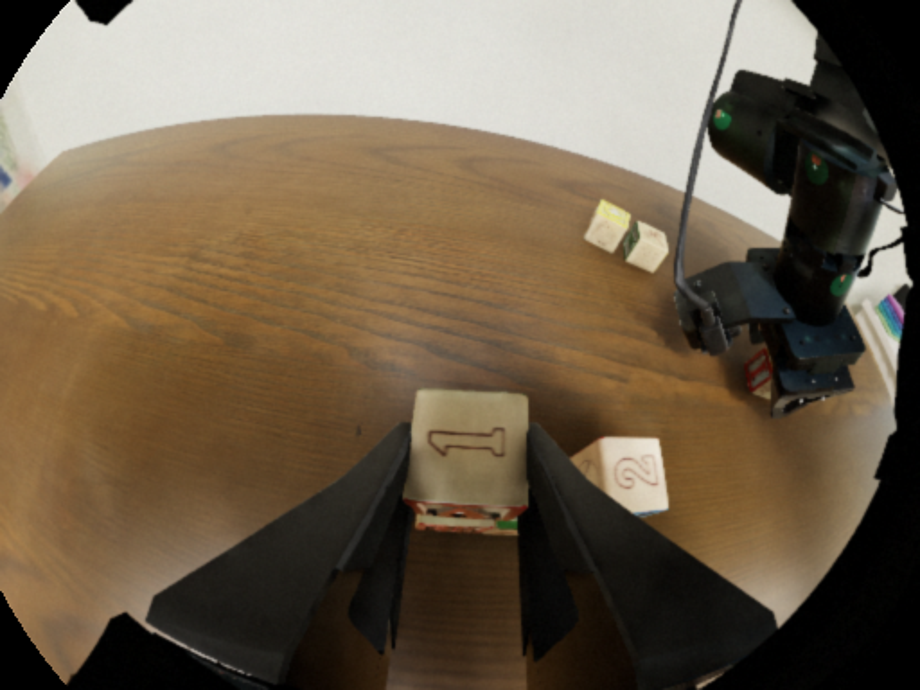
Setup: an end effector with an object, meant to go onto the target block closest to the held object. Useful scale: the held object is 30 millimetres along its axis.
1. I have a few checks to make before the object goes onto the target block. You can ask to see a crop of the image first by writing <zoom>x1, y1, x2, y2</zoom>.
<zoom>370, 410, 570, 610</zoom>
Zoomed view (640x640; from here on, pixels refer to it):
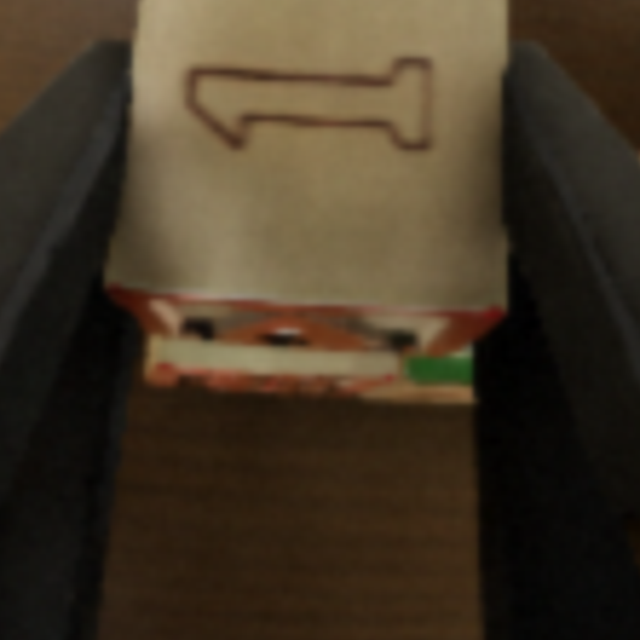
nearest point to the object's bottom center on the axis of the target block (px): (334, 203)
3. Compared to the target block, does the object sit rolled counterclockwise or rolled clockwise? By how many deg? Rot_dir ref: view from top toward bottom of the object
2° clockwise
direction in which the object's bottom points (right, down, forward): [0.00, 0.55, 0.83]
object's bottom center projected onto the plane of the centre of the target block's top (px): (266, 257)
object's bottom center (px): (311, 203)
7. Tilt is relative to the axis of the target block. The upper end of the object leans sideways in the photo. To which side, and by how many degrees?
Left, 10°
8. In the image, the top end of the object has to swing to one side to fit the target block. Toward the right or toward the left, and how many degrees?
Toward the right, 10°
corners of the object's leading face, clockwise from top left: (181, 54), (460, 71), (454, 356), (149, 337)
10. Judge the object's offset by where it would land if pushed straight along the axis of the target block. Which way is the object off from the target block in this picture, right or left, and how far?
Left, 2.3 mm
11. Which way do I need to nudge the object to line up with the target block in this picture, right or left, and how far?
Right, 2.3 mm
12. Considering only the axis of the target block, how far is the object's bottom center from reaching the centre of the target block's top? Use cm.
Hard to tell when looking along the axis: probably 1.90 to 3.50 cm. A look from the side would settle it.
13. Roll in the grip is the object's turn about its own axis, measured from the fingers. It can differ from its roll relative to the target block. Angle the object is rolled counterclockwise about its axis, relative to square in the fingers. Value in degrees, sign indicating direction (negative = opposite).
-2
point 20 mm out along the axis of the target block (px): (314, 225)
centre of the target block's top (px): (285, 257)
